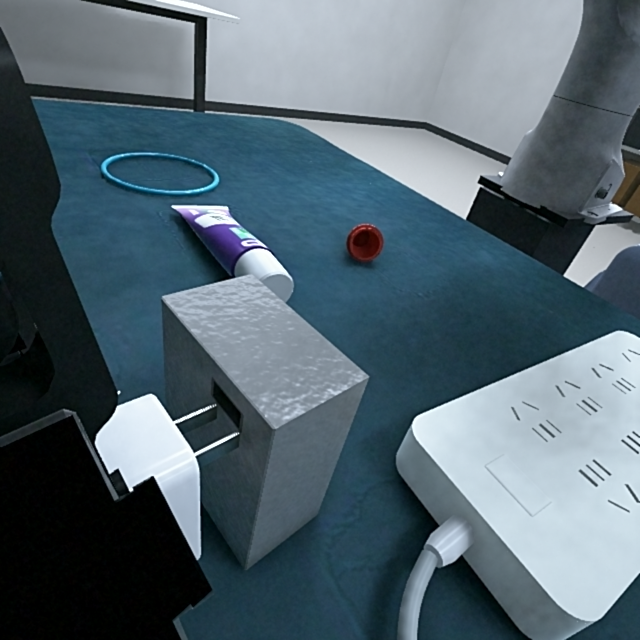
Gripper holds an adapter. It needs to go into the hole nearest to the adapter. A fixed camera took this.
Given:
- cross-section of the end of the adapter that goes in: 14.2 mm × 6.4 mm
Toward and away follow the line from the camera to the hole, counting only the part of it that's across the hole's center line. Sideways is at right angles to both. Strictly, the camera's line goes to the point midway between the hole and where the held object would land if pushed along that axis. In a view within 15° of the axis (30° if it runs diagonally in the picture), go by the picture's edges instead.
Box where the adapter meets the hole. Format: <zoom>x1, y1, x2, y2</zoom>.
<zoom>110, 350, 280, 520</zoom>
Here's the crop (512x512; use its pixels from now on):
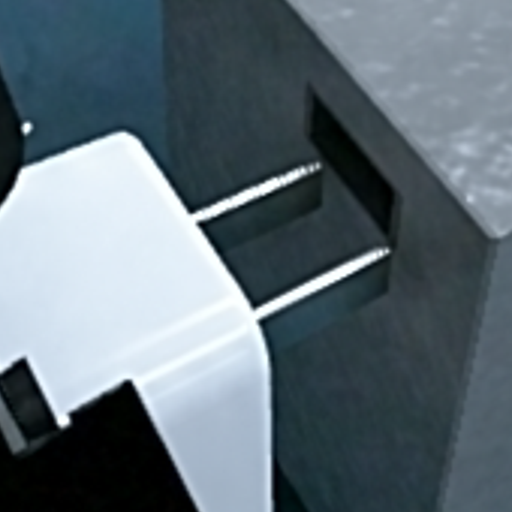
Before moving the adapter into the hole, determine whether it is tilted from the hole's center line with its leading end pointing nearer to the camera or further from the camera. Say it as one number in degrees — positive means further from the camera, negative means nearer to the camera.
-1
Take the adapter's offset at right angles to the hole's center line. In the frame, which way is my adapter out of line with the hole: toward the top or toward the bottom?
bottom
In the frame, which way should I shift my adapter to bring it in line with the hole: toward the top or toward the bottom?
top
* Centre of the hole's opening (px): (350,163)
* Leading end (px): (353,223)
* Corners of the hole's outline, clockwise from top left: (312,91), (394,191), (388,238), (310,139)
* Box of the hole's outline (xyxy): [310, 91, 394, 238]
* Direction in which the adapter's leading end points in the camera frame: [0.75, -0.27, 0.61]
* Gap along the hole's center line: 1.6 mm
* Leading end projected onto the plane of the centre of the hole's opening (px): (367,216)
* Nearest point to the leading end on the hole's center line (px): (336,170)
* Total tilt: 1 degree
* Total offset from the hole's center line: 5.6 mm
